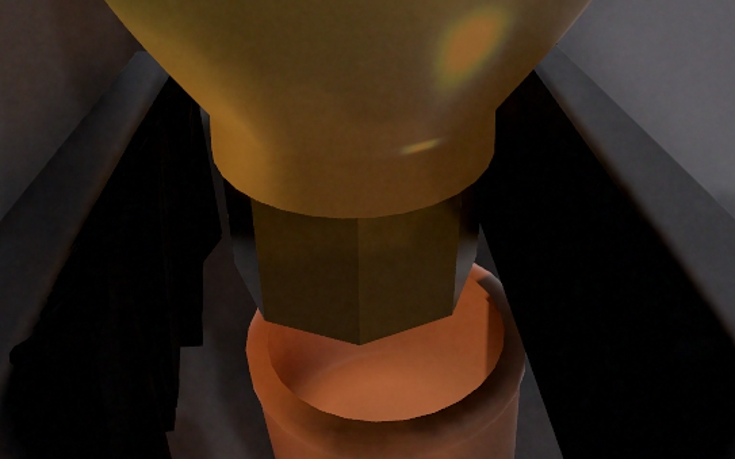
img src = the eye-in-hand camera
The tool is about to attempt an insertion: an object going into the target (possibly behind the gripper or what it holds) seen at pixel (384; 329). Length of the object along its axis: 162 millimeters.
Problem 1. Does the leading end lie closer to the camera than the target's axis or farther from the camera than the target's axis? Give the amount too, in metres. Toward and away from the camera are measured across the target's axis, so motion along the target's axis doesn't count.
0.002 m farther

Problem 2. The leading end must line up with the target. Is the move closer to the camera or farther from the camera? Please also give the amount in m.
0.002 m closer

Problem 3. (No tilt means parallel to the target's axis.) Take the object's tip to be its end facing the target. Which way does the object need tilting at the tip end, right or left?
Right

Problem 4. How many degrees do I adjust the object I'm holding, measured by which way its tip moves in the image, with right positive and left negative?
4.2°
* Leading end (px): [355, 260]
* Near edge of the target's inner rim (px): [394, 421]
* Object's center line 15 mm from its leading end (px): [353, 138]
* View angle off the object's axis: 50.8 degrees
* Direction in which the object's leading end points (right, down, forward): [0.03, 0.80, 0.61]
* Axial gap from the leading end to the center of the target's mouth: 0.009 m
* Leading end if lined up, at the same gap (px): [379, 268]
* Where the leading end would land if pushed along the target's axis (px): [361, 320]
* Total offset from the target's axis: 0.003 m
